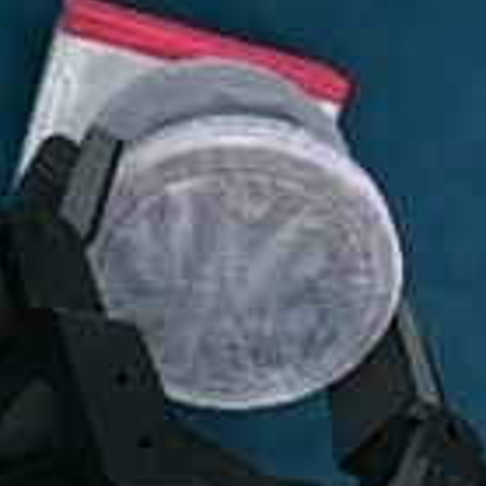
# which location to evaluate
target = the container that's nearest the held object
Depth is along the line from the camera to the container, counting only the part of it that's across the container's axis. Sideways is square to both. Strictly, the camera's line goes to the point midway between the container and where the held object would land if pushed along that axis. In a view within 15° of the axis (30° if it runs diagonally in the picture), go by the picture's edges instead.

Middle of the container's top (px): [223, 224]
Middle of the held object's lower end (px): [234, 261]
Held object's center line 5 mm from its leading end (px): [234, 275]
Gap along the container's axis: 9 mm
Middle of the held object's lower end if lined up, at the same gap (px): [233, 243]
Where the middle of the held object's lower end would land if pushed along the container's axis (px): [225, 241]
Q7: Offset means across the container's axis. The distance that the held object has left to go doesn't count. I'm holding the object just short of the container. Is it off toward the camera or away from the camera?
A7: It's off away from the camera.
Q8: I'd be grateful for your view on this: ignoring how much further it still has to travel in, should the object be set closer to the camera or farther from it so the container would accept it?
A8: closer
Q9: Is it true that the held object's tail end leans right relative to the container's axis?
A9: No
